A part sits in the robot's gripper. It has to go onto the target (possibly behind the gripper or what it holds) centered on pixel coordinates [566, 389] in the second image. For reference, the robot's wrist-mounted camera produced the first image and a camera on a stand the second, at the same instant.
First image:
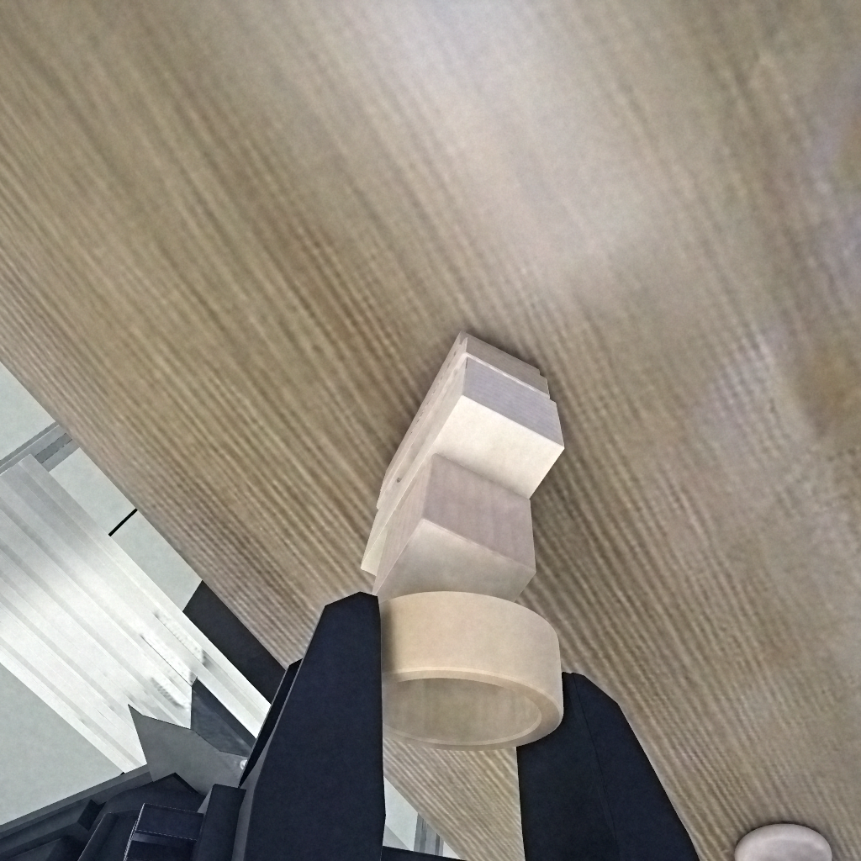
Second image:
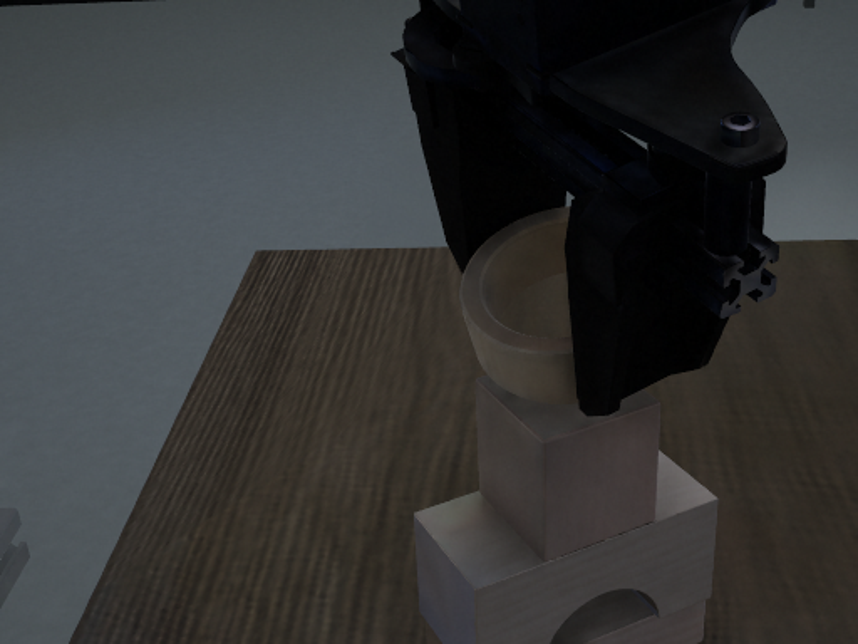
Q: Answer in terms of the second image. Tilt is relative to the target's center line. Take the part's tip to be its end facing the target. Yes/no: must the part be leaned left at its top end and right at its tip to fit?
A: no
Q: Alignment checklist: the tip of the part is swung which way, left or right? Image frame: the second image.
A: right
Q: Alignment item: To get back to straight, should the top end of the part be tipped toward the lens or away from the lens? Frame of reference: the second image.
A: The top end should be tipped 18.3° away from the lens.
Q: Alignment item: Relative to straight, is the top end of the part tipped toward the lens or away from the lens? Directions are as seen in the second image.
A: The top end is tipped 18.3° toward the lens.
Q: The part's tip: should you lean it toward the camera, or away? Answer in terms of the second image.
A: toward
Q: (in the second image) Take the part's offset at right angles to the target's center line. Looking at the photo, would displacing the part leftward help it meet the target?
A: Yes
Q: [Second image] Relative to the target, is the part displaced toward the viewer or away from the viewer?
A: Toward the viewer
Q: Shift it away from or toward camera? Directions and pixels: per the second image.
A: Away
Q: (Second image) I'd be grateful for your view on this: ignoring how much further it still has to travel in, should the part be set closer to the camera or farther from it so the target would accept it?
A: farther
